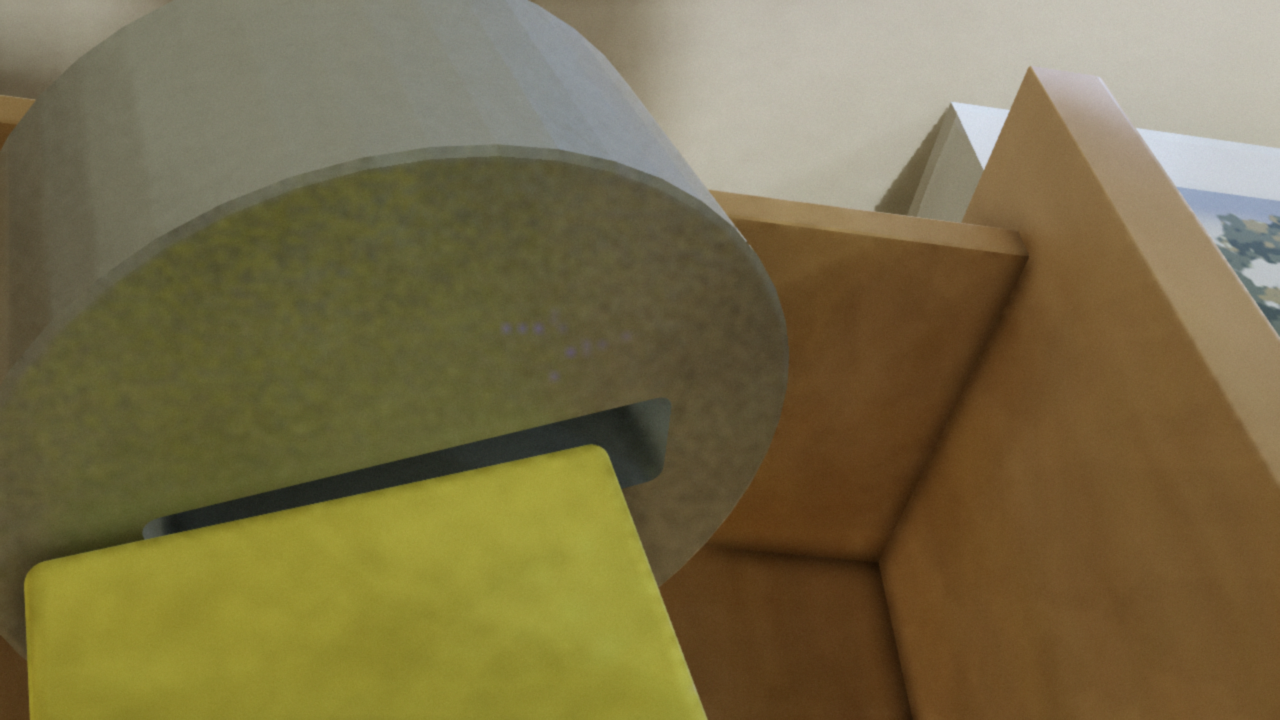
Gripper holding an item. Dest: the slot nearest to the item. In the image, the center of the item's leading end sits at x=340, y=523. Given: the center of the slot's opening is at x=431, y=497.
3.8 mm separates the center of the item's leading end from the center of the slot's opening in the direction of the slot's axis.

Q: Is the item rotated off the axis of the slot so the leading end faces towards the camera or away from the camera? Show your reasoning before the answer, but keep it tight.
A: Leading end at x=340, y=523
20 mm back along its center line: x=372, y=667
If it were straight, that would be at x=373, y=650
The difference has a component of 18.8 px away from the camera
At about 4.49 px/mm, that's 18.8 / 4.49 = 4.2 mm
Its rear end leans asin(4.2 / 20) = 12° that way, so its leading end points towards the camera
=> towards

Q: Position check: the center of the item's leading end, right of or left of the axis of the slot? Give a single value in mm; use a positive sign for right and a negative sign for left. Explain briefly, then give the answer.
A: Leading end at x=340, y=523, slot at x=431, y=497
Gap along the axis ≈ 3.8 mm
Pushed straight in, it lands at x=334, y=502
Its miss has a component of 93.5 px left
Scale that way ≈ 7.56 px/mm
Offset = 93.5 / 7.56 = 12.4 mm
=> -12.4

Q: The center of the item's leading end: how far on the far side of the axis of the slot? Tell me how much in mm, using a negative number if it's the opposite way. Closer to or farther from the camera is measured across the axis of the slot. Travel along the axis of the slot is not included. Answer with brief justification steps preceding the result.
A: Leading end at x=340, y=523, slot at x=431, y=497
Gap along the axis ≈ 3.8 mm
Pushed straight in, it lands at x=334, y=502
Its miss has a component of 24.9 px towards the camera
Scale that way ≈ 4.66 px/mm
Offset = 24.9 / 4.66 = 5.3 mm
=> -5.3

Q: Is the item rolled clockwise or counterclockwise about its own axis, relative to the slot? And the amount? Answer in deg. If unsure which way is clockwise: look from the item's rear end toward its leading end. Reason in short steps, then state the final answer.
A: Across its leading end, its midline runs from x=41, y=590 to x=594, y=466
Matched to the slot, that would run from x=43, y=594 to x=595, y=463
So it's rolled about 2° clockwise
=> 2 degrees clockwise

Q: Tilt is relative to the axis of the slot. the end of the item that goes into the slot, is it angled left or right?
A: right

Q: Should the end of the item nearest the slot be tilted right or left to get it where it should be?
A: left

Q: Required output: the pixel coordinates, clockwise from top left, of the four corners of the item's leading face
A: x=20, y=559, x=604, y=434, x=586, y=496, x=60, y=619

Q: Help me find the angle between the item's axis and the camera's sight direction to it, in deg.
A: 63

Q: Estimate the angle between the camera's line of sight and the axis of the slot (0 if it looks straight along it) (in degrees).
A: 51

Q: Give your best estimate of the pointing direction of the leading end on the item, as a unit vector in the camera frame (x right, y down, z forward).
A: [-0.33, -0.80, 0.50]
